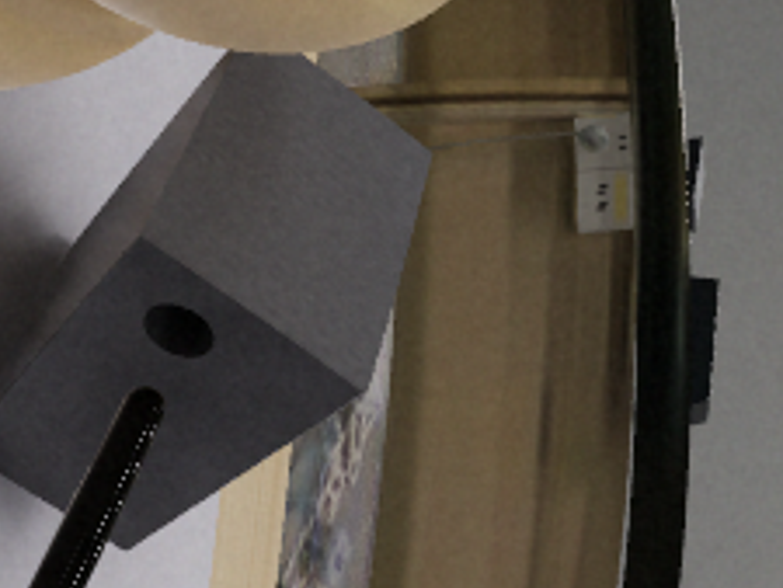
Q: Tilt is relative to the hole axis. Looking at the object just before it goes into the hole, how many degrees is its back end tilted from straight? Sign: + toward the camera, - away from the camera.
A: -8°

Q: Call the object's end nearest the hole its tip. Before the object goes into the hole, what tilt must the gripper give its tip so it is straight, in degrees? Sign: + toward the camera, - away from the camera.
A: -8°

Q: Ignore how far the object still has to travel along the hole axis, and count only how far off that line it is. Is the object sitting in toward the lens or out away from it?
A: out

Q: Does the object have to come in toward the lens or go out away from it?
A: in
